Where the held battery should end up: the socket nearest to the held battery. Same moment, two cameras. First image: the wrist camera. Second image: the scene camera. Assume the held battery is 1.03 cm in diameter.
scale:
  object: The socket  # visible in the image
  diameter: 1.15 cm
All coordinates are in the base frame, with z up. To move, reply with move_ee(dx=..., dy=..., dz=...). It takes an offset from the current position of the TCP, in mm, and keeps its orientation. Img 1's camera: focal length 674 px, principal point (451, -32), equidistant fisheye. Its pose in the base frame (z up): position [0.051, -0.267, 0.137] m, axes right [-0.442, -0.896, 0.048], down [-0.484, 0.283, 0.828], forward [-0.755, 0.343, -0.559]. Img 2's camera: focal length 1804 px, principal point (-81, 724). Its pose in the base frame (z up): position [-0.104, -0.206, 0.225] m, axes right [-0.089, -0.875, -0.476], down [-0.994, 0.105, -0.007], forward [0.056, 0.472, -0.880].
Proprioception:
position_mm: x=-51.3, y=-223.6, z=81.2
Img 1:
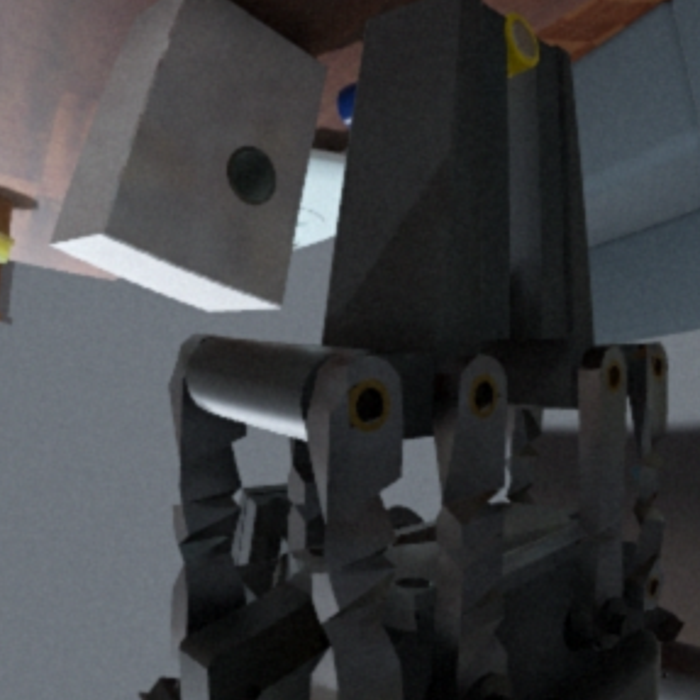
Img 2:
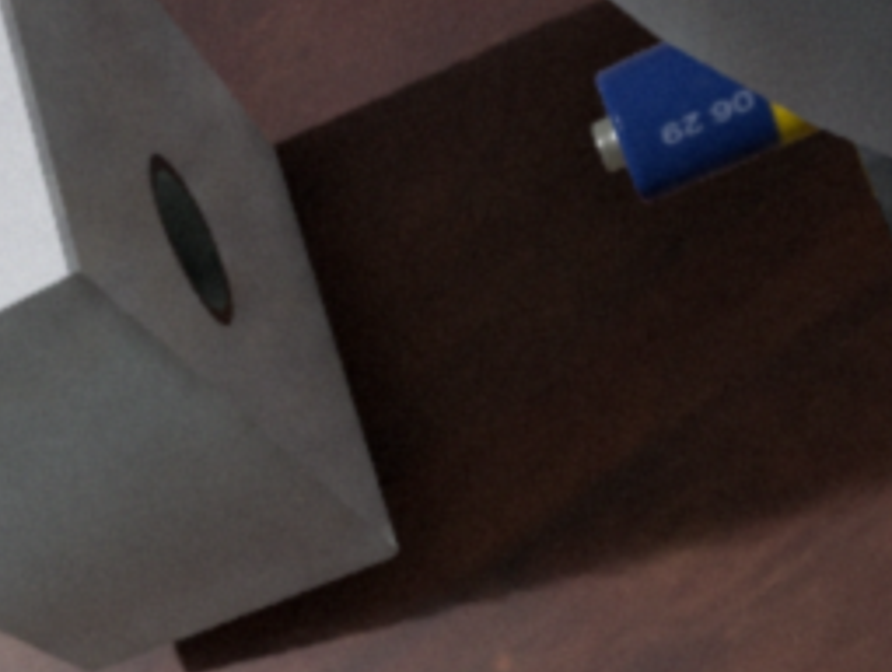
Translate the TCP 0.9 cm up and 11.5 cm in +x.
move_ee(dx=115.0, dy=0.0, dz=9.0)
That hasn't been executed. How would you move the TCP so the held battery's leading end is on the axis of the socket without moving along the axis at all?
move_ee(dx=3.9, dy=0.9, dz=9.7)
